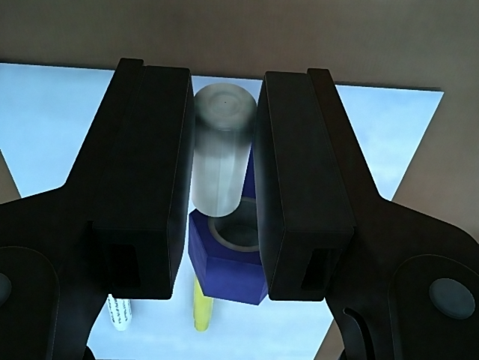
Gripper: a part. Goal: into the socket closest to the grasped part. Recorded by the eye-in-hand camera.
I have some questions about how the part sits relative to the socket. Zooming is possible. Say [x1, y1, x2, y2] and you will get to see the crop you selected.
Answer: [90, 30, 370, 310]
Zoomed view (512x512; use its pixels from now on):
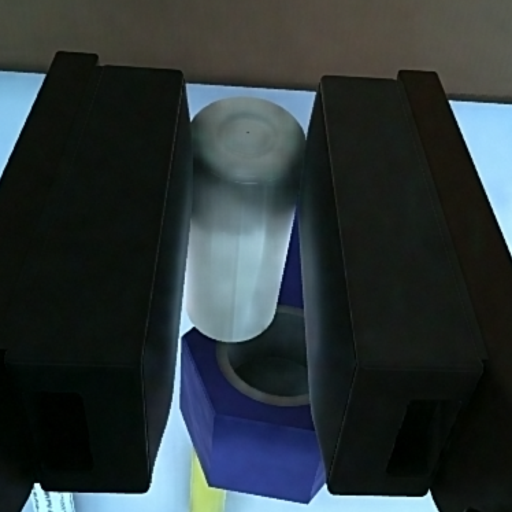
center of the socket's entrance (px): (282, 351)
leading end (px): (230, 303)
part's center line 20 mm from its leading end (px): (238, 229)
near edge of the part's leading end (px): (224, 342)
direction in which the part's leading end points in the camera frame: [-0.10, 0.57, 0.82]

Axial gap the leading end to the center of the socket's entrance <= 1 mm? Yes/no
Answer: no
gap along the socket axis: 14.9 mm
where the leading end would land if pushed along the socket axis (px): (225, 361)
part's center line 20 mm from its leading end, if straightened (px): (239, 207)

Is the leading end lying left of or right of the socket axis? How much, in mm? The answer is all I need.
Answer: left, 10.2 mm

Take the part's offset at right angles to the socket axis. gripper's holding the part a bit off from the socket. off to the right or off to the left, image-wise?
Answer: to the left

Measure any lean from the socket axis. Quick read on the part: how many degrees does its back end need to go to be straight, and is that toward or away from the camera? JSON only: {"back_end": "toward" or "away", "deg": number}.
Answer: {"back_end": "away", "deg": 13}

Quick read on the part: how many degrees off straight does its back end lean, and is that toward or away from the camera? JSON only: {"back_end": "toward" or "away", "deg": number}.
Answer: {"back_end": "toward", "deg": 13}

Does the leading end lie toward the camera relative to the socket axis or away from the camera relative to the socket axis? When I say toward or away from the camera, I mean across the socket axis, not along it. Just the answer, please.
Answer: toward

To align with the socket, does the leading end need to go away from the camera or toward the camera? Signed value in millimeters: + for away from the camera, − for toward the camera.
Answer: 4.1

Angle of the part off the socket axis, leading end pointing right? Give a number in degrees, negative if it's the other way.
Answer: -1
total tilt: 13 deg
